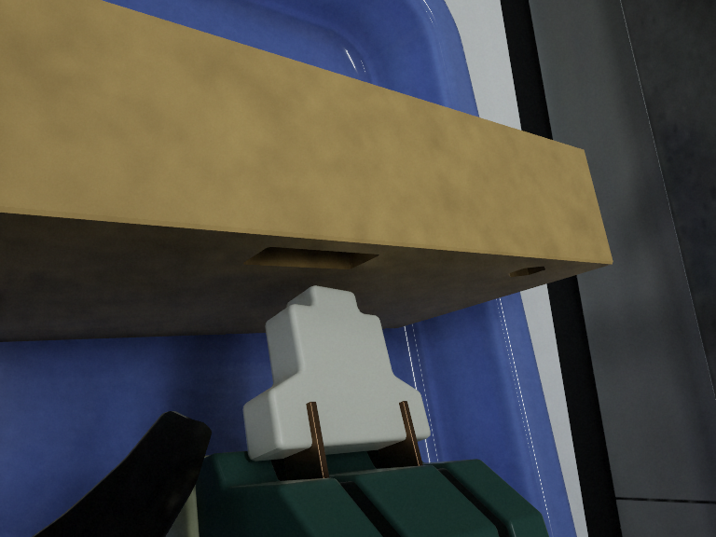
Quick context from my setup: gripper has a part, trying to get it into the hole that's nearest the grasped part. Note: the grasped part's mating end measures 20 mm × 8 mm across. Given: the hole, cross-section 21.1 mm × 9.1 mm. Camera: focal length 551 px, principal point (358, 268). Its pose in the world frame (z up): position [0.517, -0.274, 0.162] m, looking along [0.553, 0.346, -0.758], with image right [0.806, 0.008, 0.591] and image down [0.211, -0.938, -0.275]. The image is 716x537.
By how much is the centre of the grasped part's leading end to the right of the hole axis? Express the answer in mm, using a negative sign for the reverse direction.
0.3

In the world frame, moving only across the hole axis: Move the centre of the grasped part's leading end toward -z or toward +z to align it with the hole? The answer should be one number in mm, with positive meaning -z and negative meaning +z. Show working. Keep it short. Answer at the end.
Move to the right ≈ -0.3 mm, along [0.81, 0.15, 0.56]
Move further from the camera ≈ -8.6 mm, along [0.55, 0.10, -0.83]
z: -0.3 × 0.56 + -8.6 × -0.83 = 7.0 mm
Final answer: -7.0

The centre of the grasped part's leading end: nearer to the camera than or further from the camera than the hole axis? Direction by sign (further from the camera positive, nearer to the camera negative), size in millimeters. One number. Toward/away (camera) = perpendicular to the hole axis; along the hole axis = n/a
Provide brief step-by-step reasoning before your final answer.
Leading end at (320, 296), hole at (313, 259)
Gap along the axis ≈ 4.5 mm
Pushed straight in, it lands at (317, 271)
Its miss has a component of 12.9 px further from the camera
Scale that way ≈ 1.51 px/mm
Offset = 12.9 / 1.51 = 8.5 mm
Final answer: 8.5

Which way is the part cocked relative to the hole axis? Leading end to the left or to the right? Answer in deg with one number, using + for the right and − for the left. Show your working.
Leading end at (320, 296)
30 mm back along its center line: (354, 475)
If it were straight, that would be at (342, 477)
The difference has a component of 12.0 px to the right
At about 6.41 px/mm, that's 12.0 / 6.41 = 1.9 mm
Its tail end leans asin(1.9 / 30) = 4° that way, so its leading end points to the left
Final answer: -4

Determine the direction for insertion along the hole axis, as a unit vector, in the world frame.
[-0.18, 0.98, 0.00]

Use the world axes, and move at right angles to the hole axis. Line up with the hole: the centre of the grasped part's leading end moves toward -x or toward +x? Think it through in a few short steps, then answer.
Move to the right ≈ -0.3 mm, along [0.81, 0.15, 0.56]
Move further from the camera ≈ -8.6 mm, along [0.55, 0.10, -0.83]
x: -0.3 × 0.81 + -8.6 × 0.55 = -5.0 mm
Final answer: -x

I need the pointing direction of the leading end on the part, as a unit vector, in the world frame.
[-0.12, 0.97, -0.20]

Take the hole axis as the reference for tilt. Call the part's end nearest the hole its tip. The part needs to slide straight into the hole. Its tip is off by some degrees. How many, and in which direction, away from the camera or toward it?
12 degrees, away from the camera.

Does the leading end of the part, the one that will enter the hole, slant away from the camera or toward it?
away

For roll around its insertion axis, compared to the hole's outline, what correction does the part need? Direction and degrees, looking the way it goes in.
Counterclockwise 8°

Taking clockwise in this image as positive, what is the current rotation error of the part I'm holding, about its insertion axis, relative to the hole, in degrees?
+8°

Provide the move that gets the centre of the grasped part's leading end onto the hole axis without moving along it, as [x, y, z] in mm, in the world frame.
[-5.0, -0.9, 6.9]

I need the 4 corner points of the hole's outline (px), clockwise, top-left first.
(241, 264), (268, 246), (381, 254), (349, 269)

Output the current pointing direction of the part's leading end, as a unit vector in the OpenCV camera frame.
[-0.20, -0.88, 0.43]

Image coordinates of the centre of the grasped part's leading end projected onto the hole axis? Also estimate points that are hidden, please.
(316, 286)
